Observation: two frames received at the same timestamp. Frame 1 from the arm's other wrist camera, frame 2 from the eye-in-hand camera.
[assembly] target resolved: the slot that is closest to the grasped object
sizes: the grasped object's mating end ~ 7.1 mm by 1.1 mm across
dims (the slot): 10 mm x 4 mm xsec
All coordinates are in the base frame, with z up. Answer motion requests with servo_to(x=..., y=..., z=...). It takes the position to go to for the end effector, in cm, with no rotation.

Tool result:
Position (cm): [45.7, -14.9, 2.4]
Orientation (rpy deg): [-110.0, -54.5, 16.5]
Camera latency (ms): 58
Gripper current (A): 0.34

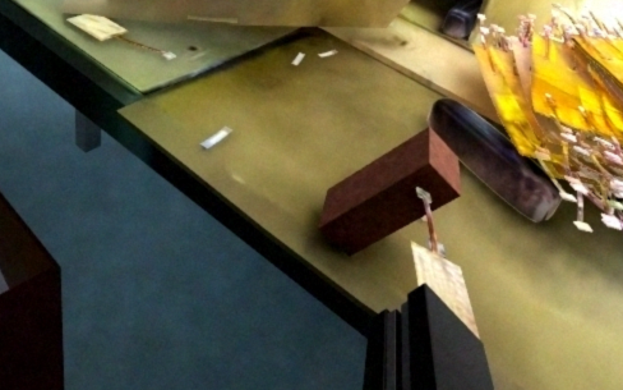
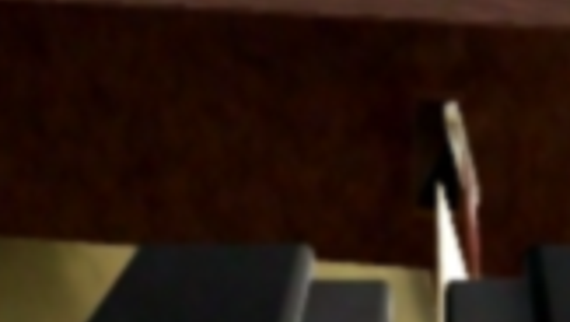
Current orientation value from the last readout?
[-110.0, -54.5, 16.5]
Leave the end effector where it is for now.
servo_to(x=45.7, y=-14.9, z=2.4)
